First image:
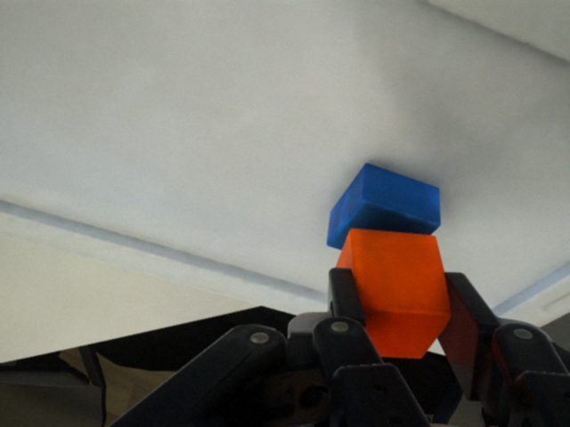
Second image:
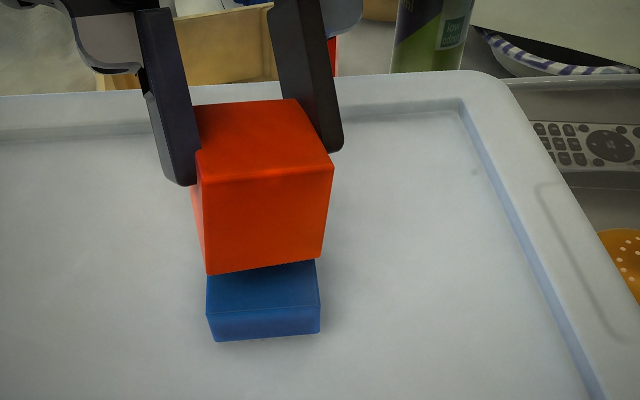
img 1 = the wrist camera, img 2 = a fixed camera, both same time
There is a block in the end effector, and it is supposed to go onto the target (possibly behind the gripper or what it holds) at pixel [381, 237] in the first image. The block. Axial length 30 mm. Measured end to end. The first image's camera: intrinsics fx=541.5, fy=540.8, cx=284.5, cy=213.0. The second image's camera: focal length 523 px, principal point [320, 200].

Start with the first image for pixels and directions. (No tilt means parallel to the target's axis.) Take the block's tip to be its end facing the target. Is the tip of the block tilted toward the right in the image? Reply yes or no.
no
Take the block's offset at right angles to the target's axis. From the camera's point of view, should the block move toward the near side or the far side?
Toward the far side.
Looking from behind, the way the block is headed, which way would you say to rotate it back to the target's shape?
Clockwise.
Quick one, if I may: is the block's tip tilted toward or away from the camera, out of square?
Away
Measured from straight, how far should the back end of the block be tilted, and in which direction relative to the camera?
4°, away from the camera
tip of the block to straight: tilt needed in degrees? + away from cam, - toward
-4°
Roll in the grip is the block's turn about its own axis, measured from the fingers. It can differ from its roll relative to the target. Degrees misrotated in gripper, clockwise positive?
+8°
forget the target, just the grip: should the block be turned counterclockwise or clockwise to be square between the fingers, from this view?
counterclockwise
